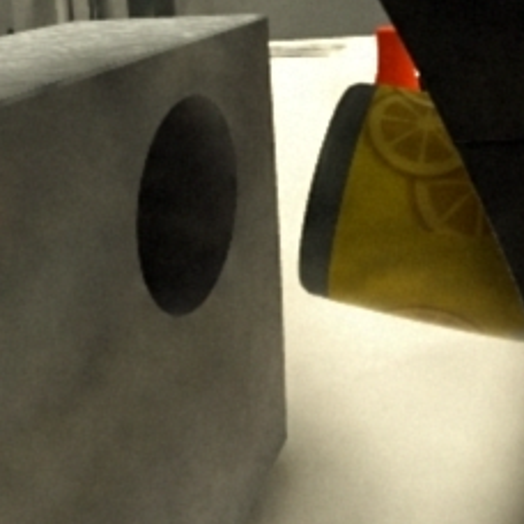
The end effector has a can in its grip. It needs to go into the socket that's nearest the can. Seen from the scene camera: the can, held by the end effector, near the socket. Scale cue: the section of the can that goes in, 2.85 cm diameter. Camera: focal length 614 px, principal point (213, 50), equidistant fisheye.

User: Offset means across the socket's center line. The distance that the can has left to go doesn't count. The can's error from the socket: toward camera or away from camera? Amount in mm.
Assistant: Away from camera, 5.1 mm.

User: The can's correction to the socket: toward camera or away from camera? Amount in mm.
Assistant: Toward camera, 5.1 mm.

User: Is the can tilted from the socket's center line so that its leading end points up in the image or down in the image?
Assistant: up

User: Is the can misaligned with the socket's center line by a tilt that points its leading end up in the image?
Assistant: yes

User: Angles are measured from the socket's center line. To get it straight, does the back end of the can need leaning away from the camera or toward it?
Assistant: Toward the camera

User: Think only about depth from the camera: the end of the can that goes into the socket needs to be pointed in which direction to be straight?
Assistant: Away from the camera

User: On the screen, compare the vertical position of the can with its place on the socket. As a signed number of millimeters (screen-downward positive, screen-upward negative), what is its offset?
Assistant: -3.9 mm

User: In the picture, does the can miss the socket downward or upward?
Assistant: It misses upward in the picture.

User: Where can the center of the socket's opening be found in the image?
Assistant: (194, 206)

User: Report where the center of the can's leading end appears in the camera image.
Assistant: (331, 187)

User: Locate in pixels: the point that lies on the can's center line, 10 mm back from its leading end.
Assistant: (407, 203)

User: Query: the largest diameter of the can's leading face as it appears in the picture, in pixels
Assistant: 218

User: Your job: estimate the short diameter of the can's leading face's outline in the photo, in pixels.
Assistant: 39

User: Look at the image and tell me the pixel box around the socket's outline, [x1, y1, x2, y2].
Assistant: [136, 94, 237, 316]

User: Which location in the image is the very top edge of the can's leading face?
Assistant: (355, 82)

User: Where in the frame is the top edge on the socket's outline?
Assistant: (205, 96)

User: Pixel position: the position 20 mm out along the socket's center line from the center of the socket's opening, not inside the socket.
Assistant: (346, 219)

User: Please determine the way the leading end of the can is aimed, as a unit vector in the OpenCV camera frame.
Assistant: [-0.90, -0.16, 0.40]

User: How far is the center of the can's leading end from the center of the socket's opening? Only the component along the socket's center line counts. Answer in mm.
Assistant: 16.7 mm

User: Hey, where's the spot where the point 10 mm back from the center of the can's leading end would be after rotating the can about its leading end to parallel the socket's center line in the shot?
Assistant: (408, 190)

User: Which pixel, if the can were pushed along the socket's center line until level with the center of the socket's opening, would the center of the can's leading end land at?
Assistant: (213, 179)
